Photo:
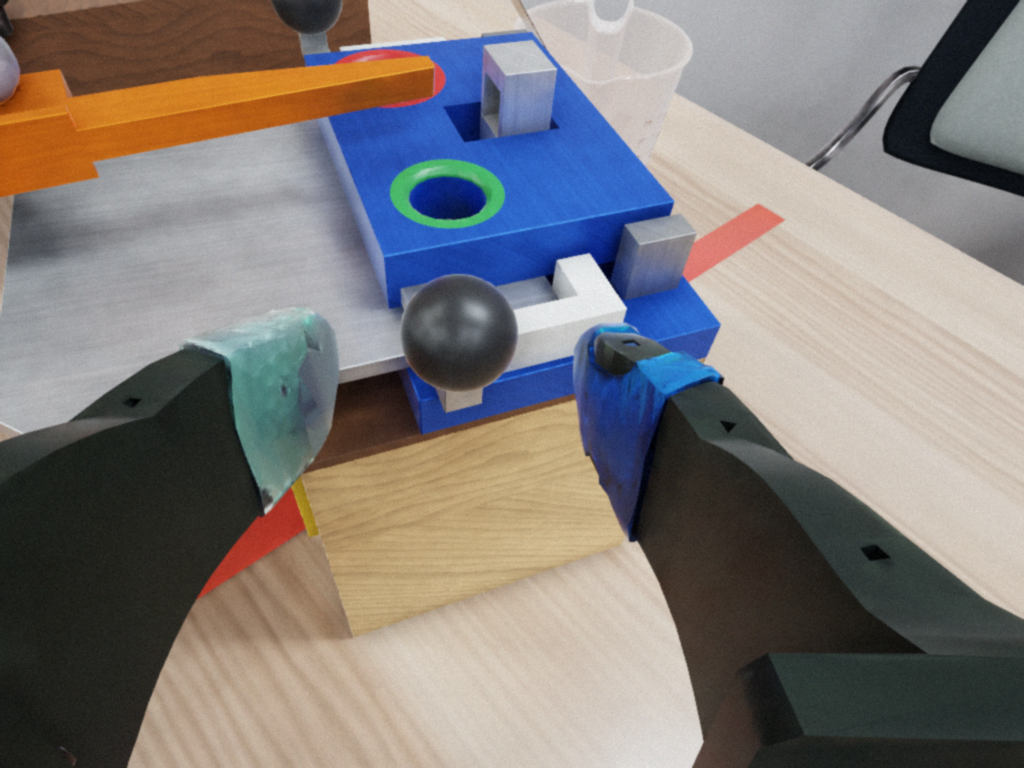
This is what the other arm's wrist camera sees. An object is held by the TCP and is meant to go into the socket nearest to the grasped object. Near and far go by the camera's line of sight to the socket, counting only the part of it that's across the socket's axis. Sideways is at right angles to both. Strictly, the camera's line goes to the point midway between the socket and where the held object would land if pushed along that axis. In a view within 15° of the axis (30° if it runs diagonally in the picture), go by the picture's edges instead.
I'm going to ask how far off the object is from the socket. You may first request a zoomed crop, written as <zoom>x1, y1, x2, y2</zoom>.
<zoom>250, 0, 510, 260</zoom>
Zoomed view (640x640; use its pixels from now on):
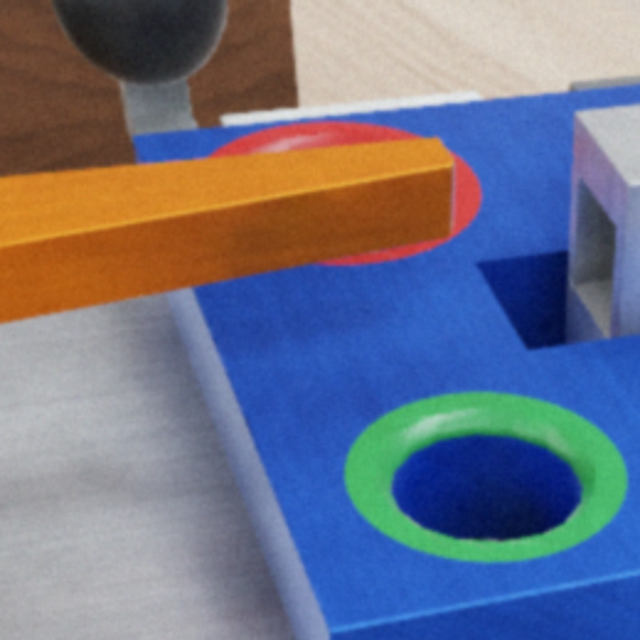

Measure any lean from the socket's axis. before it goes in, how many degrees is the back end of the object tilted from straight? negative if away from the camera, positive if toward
+6°

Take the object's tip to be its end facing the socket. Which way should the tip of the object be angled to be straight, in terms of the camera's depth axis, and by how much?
Toward the camera, 6°
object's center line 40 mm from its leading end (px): [44, 260]
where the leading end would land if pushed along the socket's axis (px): [602, 169]

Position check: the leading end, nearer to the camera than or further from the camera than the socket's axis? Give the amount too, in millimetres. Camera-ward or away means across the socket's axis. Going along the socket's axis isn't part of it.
nearer, 5 mm

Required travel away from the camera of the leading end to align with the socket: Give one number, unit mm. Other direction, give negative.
5
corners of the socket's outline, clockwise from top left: [583, 184], [615, 230], [609, 331], [578, 284]
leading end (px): [447, 186]
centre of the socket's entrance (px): [596, 258]

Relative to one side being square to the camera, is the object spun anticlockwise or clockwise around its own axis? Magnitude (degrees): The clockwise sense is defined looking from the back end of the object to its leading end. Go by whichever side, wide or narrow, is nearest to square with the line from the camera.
clockwise, 35 deg
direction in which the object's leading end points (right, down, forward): [0.88, -0.32, 0.34]
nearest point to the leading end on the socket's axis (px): [449, 277]

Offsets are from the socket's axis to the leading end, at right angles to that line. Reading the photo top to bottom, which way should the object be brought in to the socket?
Toward the bottom
